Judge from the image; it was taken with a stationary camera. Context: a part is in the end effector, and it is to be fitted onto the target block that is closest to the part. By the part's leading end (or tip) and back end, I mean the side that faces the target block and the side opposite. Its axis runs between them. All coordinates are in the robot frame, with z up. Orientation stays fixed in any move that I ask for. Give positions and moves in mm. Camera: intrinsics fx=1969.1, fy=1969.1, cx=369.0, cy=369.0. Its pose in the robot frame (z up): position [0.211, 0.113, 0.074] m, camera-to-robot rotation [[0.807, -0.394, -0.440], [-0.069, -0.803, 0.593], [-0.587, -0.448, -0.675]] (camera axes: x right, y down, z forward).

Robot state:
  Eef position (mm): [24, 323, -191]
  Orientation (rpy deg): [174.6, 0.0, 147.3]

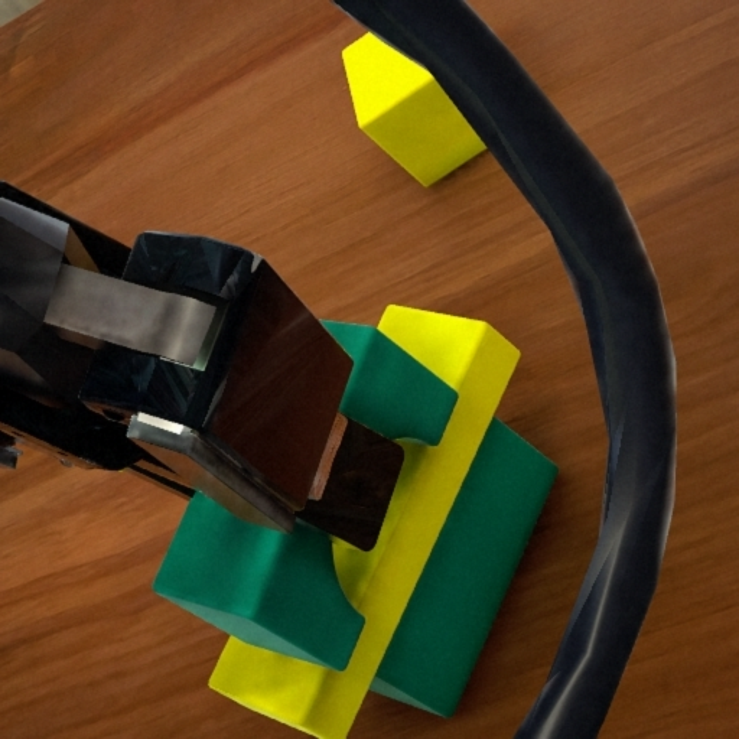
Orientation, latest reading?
[174.6, 0.0, 147.3]

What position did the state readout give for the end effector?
[24, 323, -191]
